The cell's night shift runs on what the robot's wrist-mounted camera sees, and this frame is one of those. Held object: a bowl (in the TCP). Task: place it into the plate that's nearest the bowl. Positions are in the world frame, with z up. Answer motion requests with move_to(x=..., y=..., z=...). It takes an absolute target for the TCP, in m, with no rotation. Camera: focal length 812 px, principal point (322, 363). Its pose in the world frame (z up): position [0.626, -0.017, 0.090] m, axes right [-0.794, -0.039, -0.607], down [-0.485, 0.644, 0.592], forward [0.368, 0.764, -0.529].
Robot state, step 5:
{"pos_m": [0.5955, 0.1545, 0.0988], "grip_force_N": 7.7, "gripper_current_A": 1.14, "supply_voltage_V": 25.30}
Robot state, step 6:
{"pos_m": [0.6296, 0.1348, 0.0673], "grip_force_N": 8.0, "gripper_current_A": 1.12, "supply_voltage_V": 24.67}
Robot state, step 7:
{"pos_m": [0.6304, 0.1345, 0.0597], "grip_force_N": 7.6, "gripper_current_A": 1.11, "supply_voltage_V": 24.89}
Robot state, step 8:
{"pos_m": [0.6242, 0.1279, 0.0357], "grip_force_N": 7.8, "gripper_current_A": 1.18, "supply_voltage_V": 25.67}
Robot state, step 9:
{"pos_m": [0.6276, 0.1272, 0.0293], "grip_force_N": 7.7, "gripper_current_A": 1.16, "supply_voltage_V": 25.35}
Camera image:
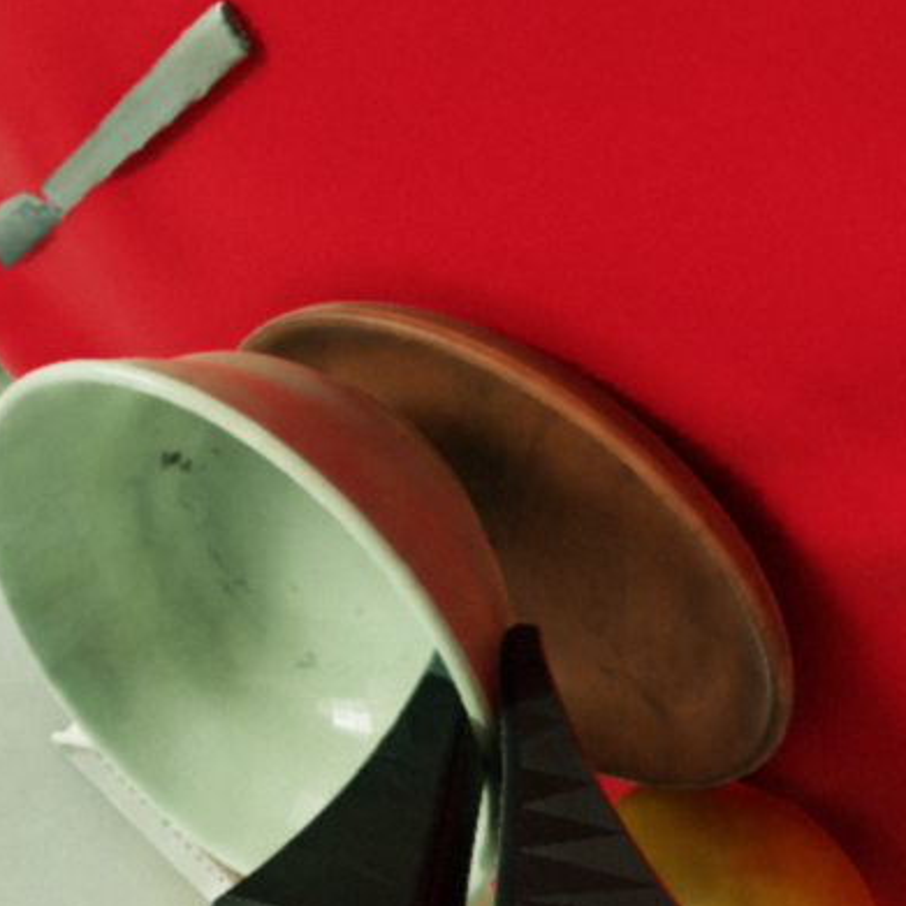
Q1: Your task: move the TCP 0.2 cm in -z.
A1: move_to(x=0.6276, y=0.1272, z=0.0273)

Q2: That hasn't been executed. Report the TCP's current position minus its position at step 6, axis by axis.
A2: [-0.0020, -0.0076, -0.0380]

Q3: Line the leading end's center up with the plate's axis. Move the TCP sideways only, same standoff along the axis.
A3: move_to(x=0.6001, y=0.1372, z=0.0293)
